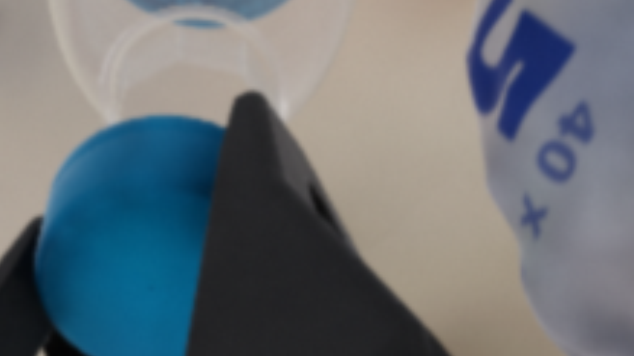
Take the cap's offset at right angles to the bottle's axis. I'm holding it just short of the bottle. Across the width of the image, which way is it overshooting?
To the left.
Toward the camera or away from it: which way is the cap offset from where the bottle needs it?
Away
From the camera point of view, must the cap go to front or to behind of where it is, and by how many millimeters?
To front, 2 mm
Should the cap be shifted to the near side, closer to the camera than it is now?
Yes
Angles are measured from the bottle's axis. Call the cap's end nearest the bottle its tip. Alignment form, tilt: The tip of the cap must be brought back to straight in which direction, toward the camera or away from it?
The tip must be brought back 6° away from the camera.
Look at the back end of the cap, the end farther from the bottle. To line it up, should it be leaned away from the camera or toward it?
Toward it
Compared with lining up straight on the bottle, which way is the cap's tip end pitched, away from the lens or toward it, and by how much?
Toward the lens, 6°
